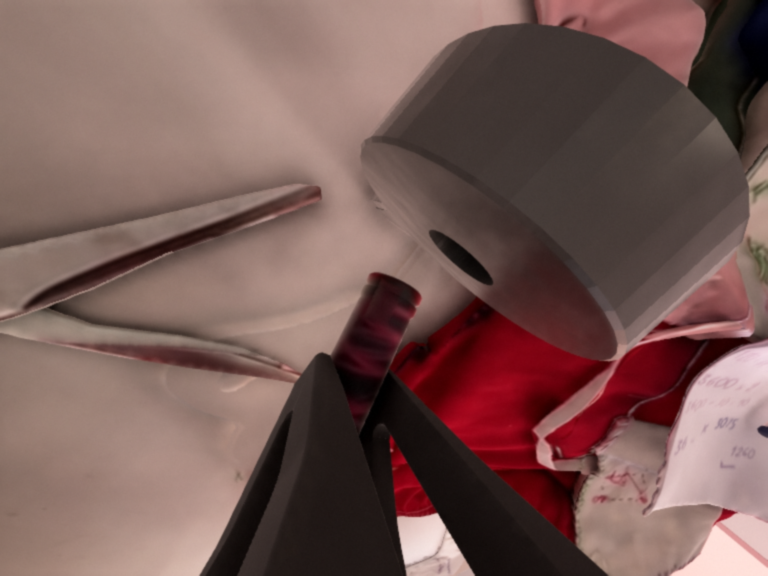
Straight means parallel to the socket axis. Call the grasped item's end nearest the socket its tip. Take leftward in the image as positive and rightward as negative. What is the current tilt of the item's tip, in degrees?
17.9°
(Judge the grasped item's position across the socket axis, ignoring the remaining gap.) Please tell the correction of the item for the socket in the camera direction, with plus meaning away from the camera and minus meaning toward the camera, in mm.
-8.4 mm
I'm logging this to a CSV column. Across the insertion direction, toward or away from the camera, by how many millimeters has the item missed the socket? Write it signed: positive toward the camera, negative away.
-8.4
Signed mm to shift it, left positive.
-7.7 mm
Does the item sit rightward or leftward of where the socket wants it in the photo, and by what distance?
Leftward, 7.7 mm
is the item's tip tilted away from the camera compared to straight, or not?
yes
